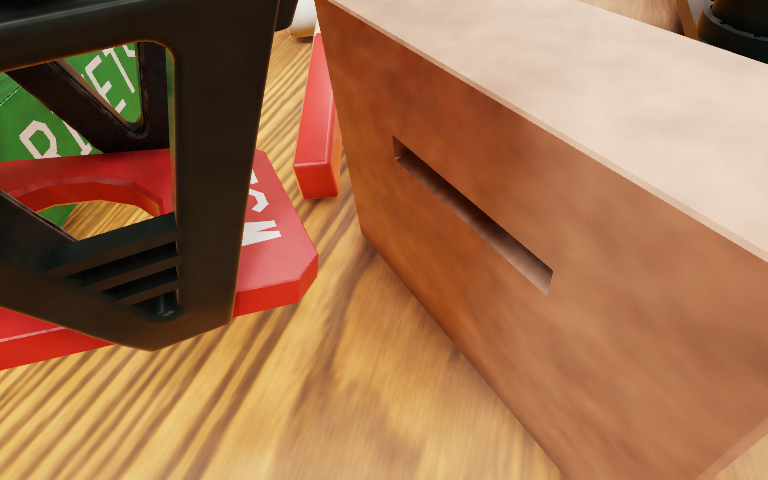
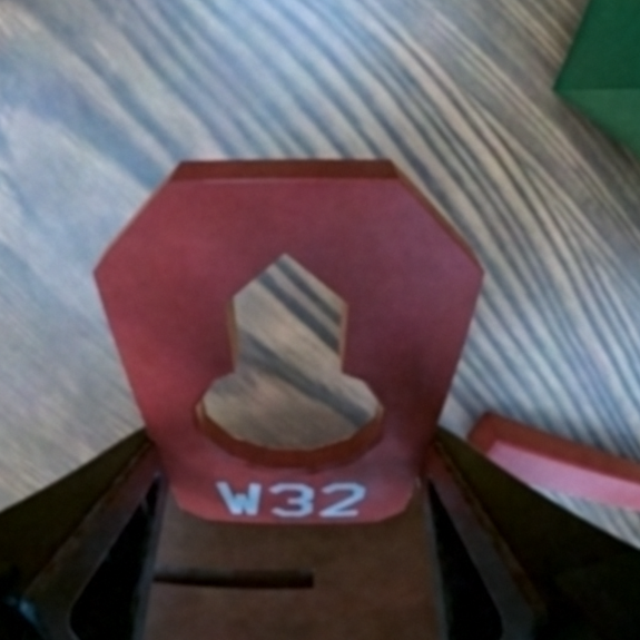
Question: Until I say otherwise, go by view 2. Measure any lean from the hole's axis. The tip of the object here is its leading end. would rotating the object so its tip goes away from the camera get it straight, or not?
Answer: no

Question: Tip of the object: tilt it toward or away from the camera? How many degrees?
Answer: Toward, 17°

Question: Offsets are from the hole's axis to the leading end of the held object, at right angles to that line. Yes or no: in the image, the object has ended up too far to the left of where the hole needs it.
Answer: No

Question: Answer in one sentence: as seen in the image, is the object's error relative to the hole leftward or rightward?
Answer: Its error is rightward.

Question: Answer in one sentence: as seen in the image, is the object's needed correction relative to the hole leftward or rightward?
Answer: Its needed correction is leftward.
